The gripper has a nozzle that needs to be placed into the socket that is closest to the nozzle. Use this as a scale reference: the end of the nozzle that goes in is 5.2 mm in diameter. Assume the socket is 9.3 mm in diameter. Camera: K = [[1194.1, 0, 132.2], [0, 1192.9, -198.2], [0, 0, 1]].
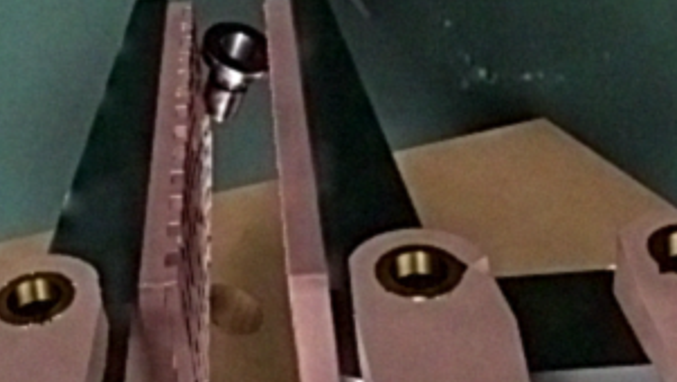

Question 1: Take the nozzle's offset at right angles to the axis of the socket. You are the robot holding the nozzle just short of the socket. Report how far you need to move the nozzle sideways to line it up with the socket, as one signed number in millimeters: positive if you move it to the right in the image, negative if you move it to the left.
+10 mm
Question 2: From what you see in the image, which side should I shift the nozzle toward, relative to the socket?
The right
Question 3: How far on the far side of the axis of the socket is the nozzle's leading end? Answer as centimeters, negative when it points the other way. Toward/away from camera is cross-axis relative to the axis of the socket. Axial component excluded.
-0.4
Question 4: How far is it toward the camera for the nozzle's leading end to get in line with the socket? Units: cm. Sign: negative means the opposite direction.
-0.4
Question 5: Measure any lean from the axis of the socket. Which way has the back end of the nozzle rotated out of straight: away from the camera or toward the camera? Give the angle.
Toward the camera, 15°
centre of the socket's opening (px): x=230, y=308
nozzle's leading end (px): x=218, y=106
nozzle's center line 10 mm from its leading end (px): x=239, y=48
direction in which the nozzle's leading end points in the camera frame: [-0.22, 0.84, 0.50]
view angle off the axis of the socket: 55°
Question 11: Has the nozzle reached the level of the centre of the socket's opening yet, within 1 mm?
no
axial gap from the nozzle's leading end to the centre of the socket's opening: 2.9 cm
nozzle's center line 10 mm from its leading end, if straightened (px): x=243, y=37
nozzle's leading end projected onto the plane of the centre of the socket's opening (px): x=151, y=293
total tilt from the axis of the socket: 15°
